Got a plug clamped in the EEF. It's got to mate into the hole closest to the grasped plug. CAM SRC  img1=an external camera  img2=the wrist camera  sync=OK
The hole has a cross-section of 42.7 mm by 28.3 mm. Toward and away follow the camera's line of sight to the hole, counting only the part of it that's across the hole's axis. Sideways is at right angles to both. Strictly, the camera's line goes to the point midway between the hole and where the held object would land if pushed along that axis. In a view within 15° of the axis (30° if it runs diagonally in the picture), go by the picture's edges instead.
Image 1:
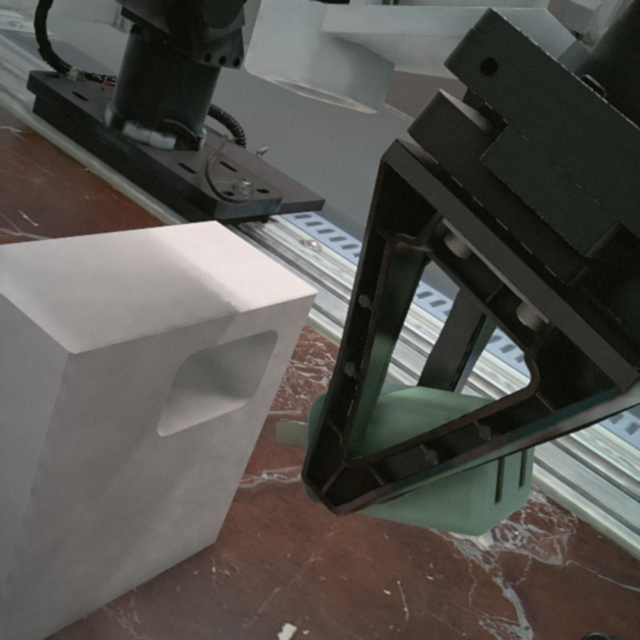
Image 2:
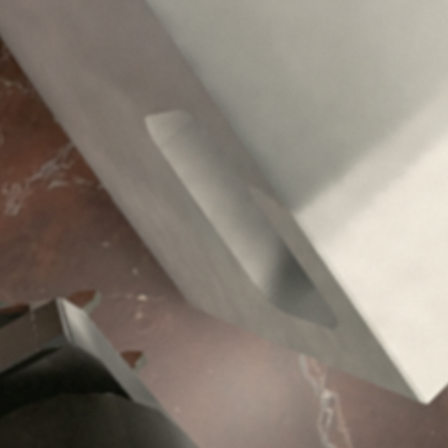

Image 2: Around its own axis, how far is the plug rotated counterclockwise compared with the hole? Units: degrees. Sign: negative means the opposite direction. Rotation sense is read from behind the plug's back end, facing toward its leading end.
-10
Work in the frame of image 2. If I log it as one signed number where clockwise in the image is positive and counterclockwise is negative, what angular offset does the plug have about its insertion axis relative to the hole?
10°
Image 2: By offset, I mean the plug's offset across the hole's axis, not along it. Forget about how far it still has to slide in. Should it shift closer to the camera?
No
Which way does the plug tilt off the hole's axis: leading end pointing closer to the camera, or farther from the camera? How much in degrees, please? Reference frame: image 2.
23° farther
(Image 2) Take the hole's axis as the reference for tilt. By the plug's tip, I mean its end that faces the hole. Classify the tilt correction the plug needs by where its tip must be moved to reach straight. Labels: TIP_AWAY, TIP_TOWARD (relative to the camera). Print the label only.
TIP_TOWARD
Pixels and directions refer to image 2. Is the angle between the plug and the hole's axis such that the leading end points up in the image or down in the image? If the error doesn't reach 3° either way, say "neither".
up
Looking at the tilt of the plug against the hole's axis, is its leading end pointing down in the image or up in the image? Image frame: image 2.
up
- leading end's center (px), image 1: x=289, y=426
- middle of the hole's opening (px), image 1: x=220, y=381
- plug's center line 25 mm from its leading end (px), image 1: x=373, y=442
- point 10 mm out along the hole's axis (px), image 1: x=246, y=401
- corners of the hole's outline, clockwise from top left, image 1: x=182, y=355, x=283, y=326, x=252, y=402, x=152, y=441
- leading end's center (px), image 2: x=113, y=323
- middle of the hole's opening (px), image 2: x=237, y=221
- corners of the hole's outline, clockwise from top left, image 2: x=137, y=117, x=192, y=107, x=349, y=335, x=272, y=309
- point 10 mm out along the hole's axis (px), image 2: x=189, y=260
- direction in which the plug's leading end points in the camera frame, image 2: [0.49, -0.49, 0.72]
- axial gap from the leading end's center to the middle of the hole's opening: 26 mm
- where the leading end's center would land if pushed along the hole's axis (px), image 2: x=242, y=220
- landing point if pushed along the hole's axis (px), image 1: x=222, y=373
